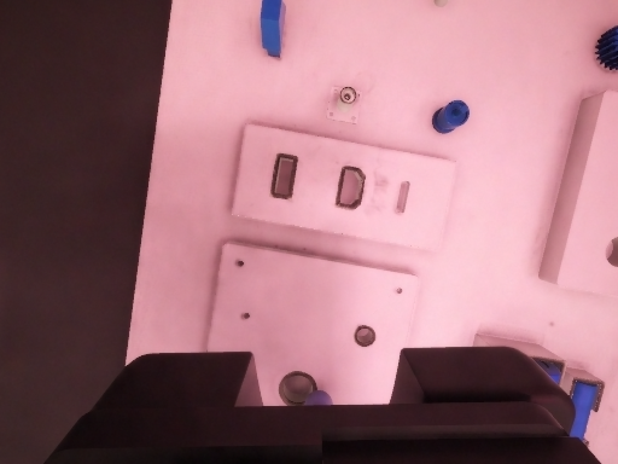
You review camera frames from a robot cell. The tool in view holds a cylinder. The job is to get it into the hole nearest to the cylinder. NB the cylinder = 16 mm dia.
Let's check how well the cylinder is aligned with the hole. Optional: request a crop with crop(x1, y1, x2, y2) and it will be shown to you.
crop(260, 310, 390, 440)
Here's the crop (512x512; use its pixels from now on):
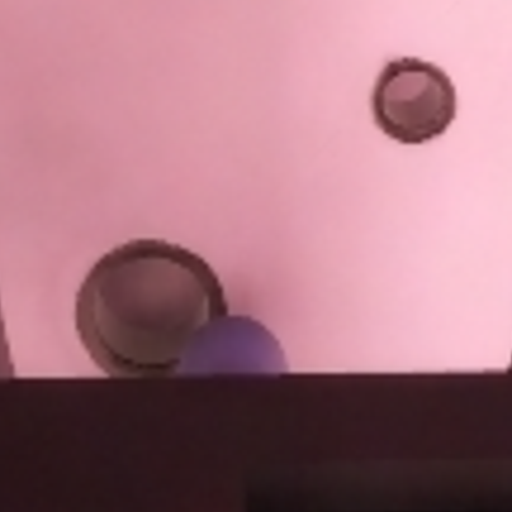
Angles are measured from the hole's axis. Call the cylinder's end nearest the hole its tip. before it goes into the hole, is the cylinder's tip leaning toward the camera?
no
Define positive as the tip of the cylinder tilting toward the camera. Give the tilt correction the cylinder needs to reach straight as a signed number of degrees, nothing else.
21
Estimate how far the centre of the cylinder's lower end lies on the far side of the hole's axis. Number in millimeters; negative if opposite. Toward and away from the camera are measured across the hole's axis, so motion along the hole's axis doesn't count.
5
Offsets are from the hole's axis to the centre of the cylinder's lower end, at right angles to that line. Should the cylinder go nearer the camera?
Yes
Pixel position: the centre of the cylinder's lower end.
(233, 377)
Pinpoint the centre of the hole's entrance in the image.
(151, 312)
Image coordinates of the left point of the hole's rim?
(93, 313)
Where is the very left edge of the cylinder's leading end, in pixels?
(176, 377)
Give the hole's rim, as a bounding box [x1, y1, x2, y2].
[94, 257, 209, 367]
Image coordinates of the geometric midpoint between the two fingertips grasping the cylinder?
(230, 425)
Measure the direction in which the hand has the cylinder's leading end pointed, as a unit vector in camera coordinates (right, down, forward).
[0.01, 0.27, 0.96]
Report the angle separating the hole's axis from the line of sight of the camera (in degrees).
32 degrees
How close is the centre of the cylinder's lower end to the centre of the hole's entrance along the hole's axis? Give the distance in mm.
7 mm
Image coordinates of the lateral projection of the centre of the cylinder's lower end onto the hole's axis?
(150, 341)
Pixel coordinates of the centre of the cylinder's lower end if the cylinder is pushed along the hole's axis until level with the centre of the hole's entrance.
(231, 346)
